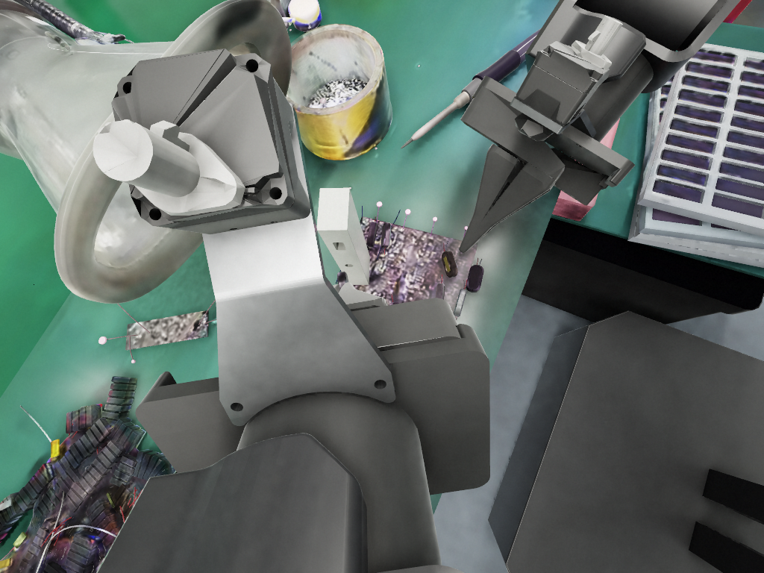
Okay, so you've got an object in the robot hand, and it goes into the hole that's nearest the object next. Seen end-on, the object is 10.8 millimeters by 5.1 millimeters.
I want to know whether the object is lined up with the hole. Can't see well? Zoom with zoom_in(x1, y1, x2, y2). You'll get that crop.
zoom_in(300, 210, 400, 310)
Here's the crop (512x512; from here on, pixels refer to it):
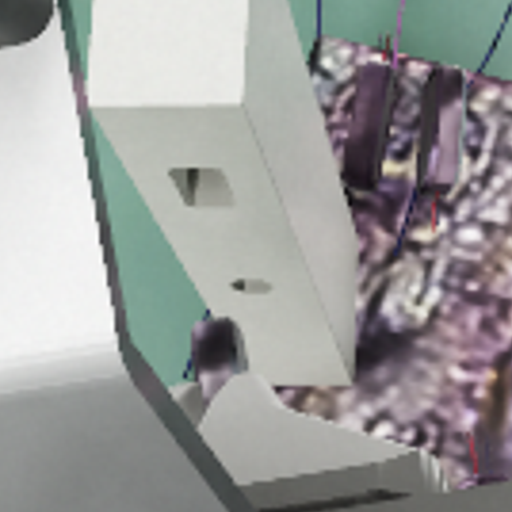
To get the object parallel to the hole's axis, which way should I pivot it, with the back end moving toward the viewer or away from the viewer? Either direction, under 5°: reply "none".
none
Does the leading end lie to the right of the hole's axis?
Yes
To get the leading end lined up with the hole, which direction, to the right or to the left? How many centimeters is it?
Left, 0.23 cm
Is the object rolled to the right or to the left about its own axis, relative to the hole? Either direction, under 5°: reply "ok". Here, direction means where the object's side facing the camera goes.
ok
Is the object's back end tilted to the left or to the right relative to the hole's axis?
Right
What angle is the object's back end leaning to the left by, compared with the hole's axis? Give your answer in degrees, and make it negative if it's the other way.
-10
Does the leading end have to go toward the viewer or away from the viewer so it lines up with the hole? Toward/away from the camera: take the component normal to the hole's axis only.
Toward
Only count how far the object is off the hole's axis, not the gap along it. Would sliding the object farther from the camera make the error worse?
Yes
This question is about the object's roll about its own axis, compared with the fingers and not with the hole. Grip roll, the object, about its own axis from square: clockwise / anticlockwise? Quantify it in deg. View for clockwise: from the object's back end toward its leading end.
0°
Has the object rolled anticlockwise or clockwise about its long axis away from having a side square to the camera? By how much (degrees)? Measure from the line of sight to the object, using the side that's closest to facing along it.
Anticlockwise, 8°
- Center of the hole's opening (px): [203, 188]
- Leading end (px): [216, 321]
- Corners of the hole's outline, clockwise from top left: [165, 168], [221, 167], [240, 207], [187, 208]
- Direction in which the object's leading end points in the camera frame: [-0.15, -0.95, 0.27]
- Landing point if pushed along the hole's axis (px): [222, 215]
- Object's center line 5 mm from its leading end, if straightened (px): [213, 362]
